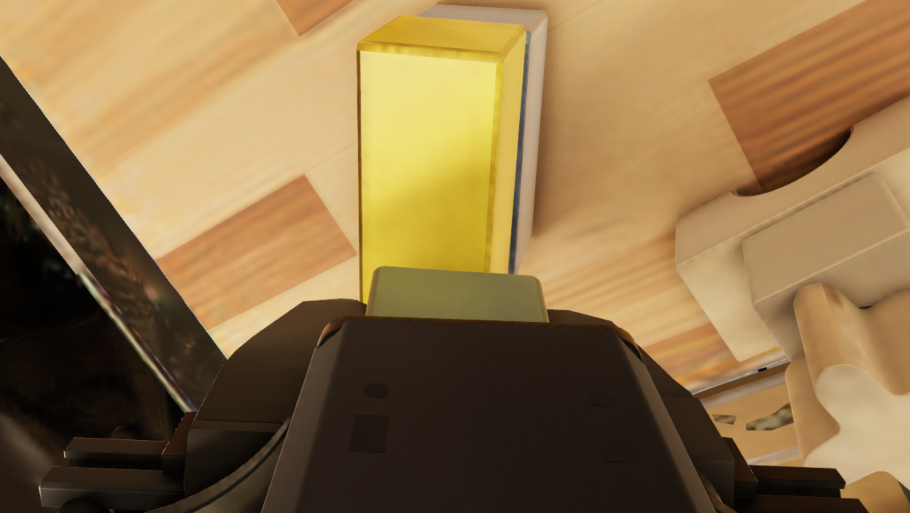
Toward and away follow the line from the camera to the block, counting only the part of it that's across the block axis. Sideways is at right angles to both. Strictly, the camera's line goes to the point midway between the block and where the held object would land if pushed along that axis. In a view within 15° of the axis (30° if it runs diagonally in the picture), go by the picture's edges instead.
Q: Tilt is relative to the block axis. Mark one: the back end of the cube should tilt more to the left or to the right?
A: left
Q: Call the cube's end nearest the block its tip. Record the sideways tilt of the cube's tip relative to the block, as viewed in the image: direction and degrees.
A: Left, 13°
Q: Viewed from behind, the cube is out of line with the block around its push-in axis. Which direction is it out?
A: Clockwise
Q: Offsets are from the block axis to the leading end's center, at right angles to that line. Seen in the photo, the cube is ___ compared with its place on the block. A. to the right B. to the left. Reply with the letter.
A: A
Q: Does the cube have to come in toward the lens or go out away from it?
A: in
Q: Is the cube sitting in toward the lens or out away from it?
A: out
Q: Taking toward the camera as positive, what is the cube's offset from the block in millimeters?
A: -11 mm
